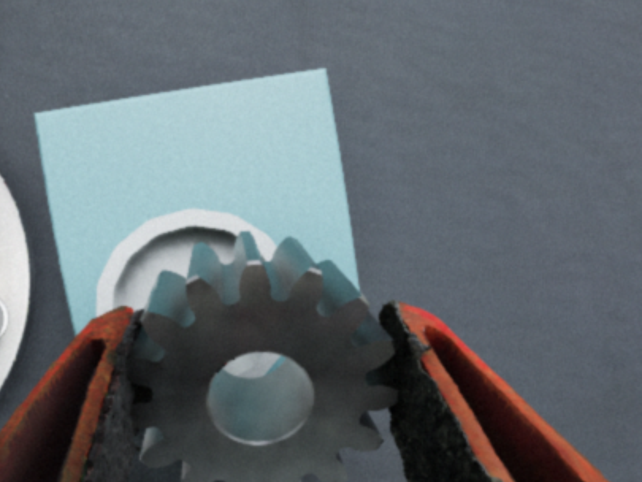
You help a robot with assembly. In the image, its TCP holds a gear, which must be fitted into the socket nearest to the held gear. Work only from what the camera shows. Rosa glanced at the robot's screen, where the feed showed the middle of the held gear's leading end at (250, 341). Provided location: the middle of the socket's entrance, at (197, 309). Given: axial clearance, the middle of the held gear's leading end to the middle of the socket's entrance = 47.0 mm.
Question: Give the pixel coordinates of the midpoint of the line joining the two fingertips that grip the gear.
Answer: (255, 358)
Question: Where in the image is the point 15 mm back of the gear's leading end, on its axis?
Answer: (255, 372)
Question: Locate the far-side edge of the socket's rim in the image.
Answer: (225, 381)
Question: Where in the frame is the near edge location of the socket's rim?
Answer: (168, 230)
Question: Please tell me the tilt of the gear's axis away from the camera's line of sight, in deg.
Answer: 20.9
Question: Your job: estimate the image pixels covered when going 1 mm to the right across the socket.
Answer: 3.8
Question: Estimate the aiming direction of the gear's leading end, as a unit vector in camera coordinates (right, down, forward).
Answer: [-0.02, 0.01, 1.00]
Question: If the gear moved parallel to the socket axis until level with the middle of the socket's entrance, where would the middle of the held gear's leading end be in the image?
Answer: (222, 284)
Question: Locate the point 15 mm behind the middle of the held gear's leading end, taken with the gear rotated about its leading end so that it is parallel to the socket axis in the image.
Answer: (265, 370)
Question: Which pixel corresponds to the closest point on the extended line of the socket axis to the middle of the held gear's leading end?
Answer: (215, 375)
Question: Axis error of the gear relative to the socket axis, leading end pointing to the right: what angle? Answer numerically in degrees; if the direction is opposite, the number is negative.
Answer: 6.1
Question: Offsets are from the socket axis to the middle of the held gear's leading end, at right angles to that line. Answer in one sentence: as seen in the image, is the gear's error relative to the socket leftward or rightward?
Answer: Its error is rightward.
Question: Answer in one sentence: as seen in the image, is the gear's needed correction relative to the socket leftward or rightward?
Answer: Its needed correction is leftward.
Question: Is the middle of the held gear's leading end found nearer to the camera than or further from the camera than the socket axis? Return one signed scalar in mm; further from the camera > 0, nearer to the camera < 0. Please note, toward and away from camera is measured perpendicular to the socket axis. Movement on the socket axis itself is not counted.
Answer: -4.3
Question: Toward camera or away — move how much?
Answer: 4.3 mm away from the camera.
